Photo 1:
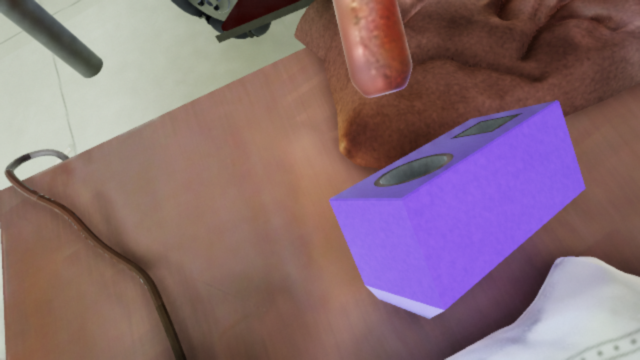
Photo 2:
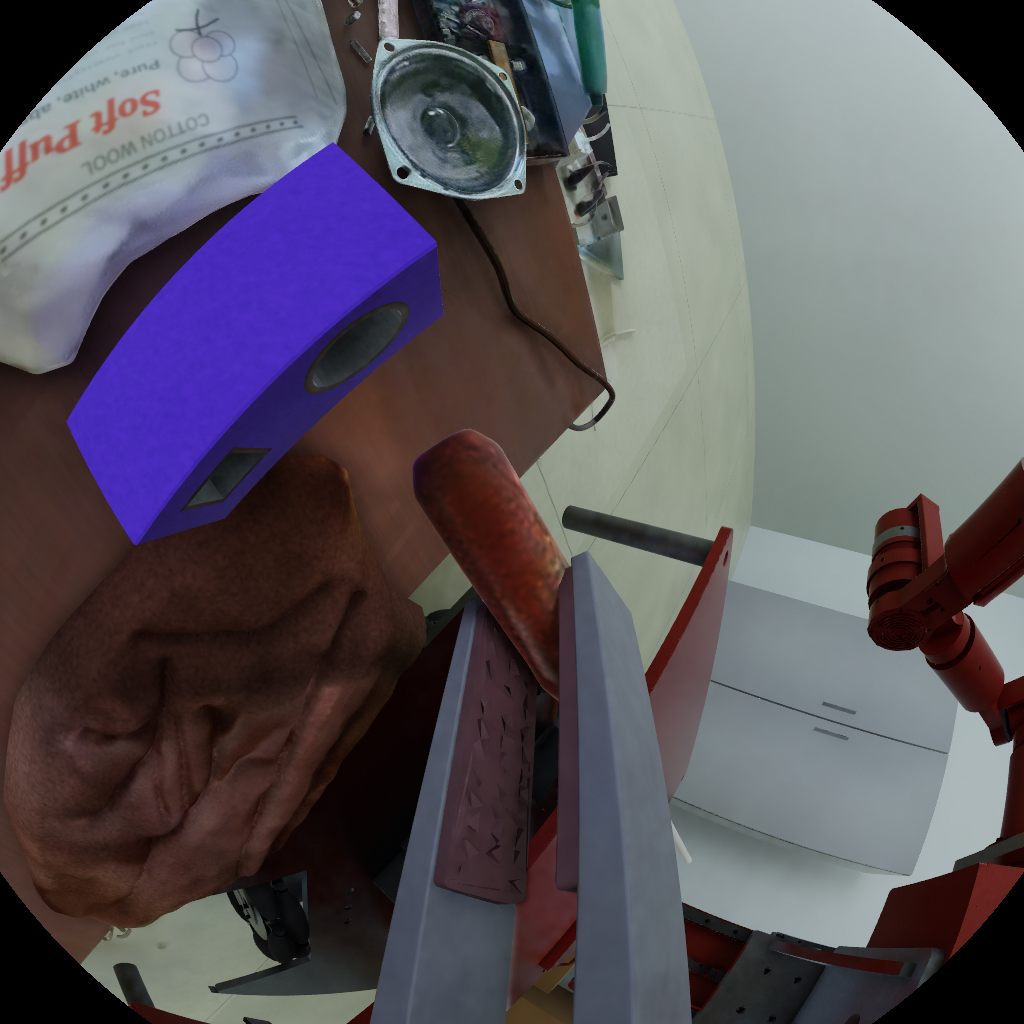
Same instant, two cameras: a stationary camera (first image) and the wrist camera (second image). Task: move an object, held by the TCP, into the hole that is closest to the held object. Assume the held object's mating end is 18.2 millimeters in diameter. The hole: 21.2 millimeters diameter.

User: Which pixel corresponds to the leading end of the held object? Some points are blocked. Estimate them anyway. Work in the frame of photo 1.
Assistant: (386, 93)
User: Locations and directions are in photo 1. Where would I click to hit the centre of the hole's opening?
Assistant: (412, 169)
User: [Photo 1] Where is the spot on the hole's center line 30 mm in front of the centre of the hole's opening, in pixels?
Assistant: (377, 76)
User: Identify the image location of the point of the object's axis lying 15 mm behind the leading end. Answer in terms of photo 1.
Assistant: (374, 42)
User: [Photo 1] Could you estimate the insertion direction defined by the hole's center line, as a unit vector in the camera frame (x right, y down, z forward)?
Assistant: [0.39, 0.91, 0.17]
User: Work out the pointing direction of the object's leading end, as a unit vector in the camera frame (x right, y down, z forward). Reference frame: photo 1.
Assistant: [0.24, 0.96, 0.10]
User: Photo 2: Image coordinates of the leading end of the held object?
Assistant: (439, 443)
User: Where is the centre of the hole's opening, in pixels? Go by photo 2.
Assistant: (358, 349)
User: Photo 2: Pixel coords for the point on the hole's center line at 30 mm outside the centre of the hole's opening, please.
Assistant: (457, 467)
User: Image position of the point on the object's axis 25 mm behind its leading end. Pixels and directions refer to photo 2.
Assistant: (509, 558)
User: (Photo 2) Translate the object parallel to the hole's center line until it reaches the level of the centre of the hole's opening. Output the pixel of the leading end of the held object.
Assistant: (358, 345)
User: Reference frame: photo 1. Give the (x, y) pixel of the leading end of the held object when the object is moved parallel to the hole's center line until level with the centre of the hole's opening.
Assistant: (415, 169)
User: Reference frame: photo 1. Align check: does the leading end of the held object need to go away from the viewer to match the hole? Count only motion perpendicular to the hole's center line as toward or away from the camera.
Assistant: Yes
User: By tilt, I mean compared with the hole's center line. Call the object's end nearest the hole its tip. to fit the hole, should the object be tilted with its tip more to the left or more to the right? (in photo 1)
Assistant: right
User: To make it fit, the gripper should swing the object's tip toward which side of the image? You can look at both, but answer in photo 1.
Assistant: Right
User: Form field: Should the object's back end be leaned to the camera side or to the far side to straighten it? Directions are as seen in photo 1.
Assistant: The back end should be leaned 5° to the camera side.
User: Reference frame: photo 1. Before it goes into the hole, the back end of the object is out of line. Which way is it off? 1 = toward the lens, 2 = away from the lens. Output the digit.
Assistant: 2
